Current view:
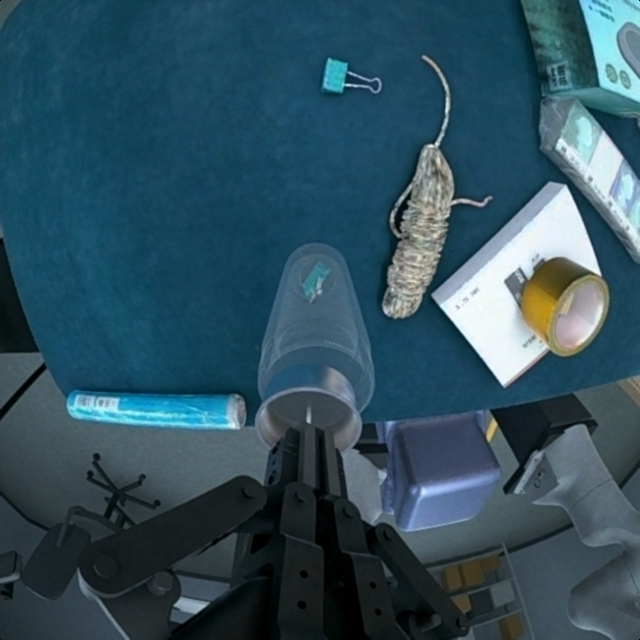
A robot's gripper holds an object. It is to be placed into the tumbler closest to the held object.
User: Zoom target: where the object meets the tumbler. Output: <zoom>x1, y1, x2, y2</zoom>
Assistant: <zoom>210, 330, 440, 560</zoom>
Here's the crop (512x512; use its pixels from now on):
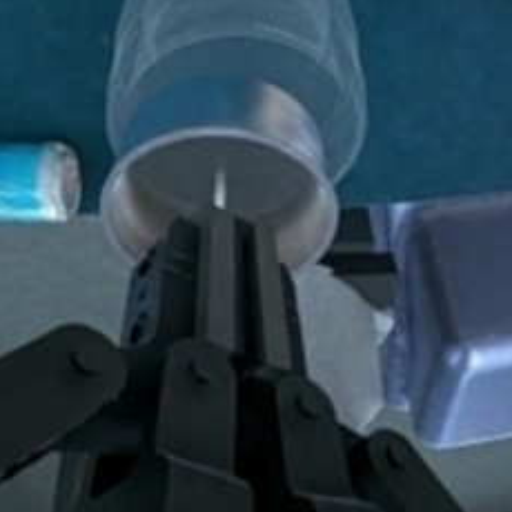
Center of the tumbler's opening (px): (236,134)
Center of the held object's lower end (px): (221,157)
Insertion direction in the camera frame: [-0.01, -0.46, 0.89]
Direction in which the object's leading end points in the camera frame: [0.00, -0.42, 0.91]
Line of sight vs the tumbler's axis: 41 degrees
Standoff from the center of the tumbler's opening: 3 mm
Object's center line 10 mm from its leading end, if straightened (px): (220,187)
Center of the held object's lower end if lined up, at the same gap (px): (236,141)
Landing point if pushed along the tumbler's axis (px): (221,150)

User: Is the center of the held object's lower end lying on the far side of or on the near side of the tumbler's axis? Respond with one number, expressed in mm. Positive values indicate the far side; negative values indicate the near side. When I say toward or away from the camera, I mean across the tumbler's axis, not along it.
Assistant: 5

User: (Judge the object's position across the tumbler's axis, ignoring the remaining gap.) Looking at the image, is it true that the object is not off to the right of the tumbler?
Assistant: Yes

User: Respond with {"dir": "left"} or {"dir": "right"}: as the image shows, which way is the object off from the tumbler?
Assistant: {"dir": "left"}

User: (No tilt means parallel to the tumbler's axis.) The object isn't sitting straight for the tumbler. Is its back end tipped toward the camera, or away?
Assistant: Toward

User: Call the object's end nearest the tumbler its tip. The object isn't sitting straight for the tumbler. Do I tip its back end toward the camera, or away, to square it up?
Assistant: Away
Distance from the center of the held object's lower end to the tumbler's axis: 6 mm
